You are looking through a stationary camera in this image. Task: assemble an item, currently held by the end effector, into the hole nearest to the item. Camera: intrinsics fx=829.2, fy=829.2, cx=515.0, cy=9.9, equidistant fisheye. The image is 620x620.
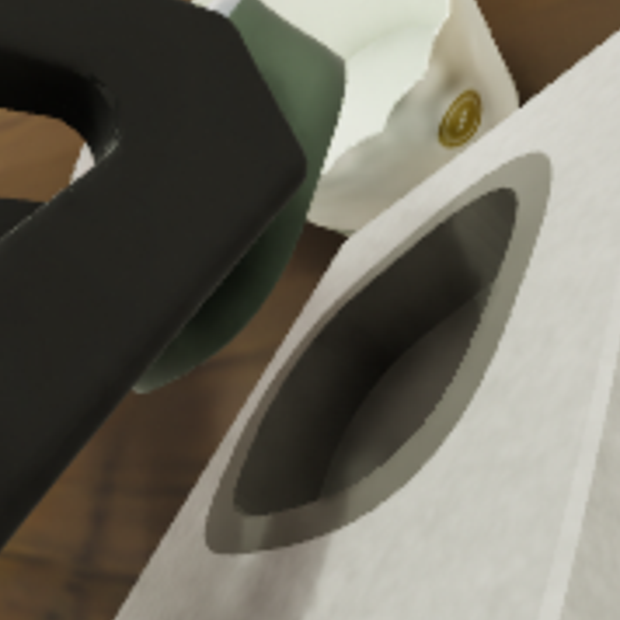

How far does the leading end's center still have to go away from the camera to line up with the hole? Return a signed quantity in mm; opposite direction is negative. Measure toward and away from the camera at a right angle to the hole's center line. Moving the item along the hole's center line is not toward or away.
-1.3
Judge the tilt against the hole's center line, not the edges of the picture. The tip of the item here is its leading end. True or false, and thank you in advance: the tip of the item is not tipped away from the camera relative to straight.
False
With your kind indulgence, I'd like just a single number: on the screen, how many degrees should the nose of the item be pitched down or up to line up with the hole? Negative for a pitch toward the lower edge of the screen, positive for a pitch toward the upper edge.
-10°
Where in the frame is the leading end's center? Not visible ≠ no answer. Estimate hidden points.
[238, 229]
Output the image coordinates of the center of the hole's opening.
[370, 352]
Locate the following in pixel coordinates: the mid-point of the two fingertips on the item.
[174, 197]
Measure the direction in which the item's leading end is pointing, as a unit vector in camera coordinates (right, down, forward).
[0.72, 0.59, 0.36]
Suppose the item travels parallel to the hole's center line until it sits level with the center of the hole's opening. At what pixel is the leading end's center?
[371, 344]
